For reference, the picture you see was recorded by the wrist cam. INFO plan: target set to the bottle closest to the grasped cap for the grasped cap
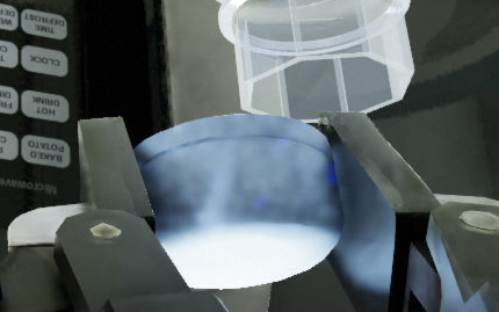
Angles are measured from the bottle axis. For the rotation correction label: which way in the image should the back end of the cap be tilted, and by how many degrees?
Left, 3°
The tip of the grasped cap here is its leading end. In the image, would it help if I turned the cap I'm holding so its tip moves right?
Yes
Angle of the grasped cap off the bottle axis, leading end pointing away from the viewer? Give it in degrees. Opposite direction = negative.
6
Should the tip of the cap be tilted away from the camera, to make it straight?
No
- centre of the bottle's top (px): (324, 91)
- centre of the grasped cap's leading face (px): (223, 163)
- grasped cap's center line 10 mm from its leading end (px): (232, 221)
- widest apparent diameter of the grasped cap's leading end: 211 px
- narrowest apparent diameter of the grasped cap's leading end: 93 px
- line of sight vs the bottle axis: 66°
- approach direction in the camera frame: [0.01, -0.90, 0.43]
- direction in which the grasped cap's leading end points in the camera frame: [-0.02, -0.85, 0.53]
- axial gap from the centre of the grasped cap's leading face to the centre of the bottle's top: 10.8 mm
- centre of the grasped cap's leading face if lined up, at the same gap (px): (333, 155)
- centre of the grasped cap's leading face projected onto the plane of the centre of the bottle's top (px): (217, 100)
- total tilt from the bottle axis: 7°
